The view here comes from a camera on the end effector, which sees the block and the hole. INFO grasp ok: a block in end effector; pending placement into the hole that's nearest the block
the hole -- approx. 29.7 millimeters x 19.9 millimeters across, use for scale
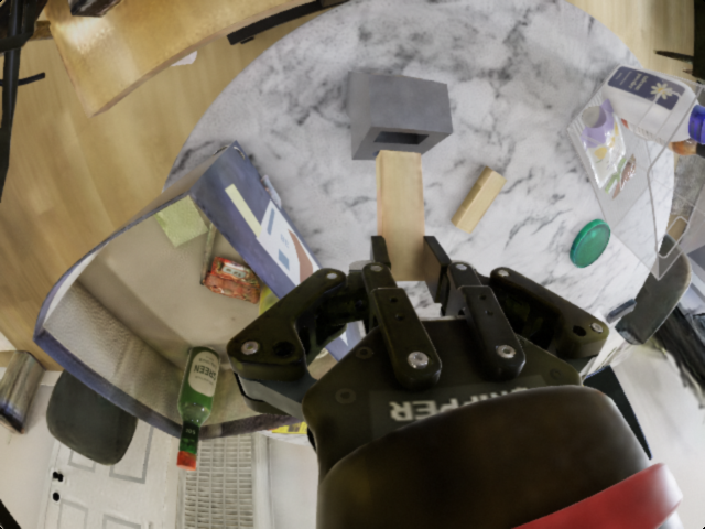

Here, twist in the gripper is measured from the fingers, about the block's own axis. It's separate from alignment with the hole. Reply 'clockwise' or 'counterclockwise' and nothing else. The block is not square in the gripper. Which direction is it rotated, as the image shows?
clockwise
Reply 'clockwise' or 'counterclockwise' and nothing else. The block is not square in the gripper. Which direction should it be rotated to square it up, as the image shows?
counterclockwise
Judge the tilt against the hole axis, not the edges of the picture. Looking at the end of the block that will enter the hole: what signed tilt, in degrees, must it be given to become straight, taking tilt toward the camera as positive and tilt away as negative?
6°
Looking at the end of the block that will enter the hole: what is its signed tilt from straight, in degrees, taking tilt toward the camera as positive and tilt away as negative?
-6°
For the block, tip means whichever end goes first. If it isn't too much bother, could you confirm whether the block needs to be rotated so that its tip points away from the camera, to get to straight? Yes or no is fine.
No
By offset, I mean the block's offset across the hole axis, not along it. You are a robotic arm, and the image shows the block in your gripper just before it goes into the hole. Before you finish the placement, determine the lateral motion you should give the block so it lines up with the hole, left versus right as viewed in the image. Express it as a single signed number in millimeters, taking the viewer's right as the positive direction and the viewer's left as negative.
+2.5 mm
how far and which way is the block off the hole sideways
2.5 mm left
